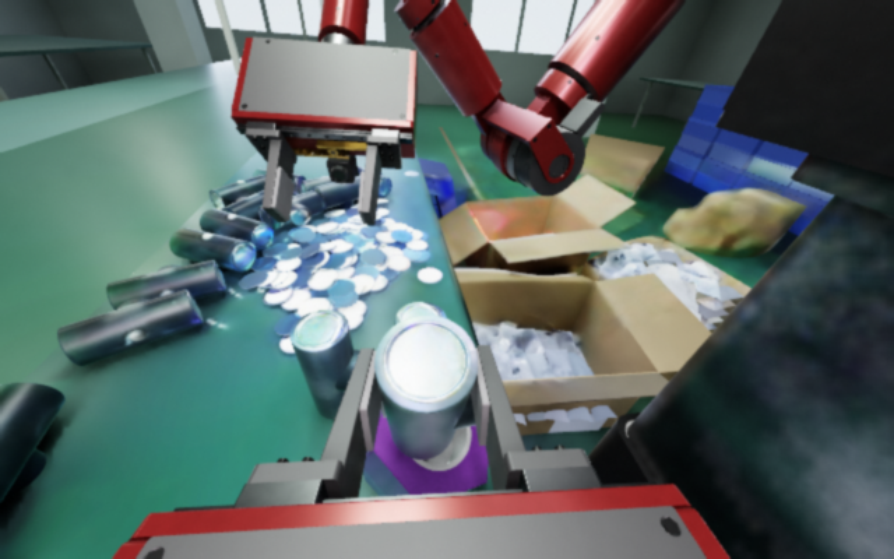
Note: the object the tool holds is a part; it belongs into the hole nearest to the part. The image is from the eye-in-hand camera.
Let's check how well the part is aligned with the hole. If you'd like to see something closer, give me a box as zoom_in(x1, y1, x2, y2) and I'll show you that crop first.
zoom_in(310, 270, 560, 520)
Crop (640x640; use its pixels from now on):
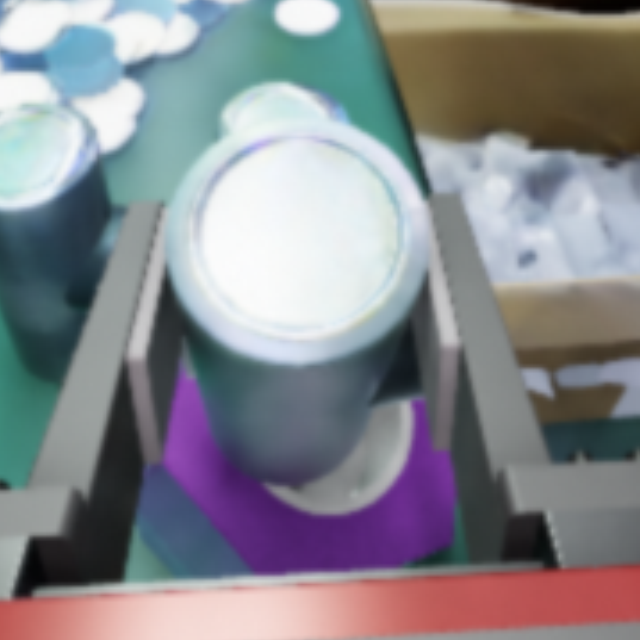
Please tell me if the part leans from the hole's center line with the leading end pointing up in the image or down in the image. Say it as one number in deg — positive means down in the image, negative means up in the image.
-3
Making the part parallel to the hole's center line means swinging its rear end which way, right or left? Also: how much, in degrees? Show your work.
Leading end at (289, 392)
50 mm back along its center line: (293, 335)
If it were straight, that would be at (345, 327)
The difference has a component of 50.1 px left
At about 4.03 px/mm, that's 50.1 / 4.03 = 12.4 mm
Its rear end leans asin(12.4 / 50) = 14° that way, so its leading end points right
So: 14° right
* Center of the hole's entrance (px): (326, 406)
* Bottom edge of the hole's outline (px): (324, 499)
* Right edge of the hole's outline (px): (401, 414)
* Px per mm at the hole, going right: 3.2
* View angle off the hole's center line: 24°
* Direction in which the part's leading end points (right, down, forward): [-0.08, 0.63, 0.77]
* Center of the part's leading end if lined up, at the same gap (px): (336, 395)
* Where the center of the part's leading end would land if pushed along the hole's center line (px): (279, 403)
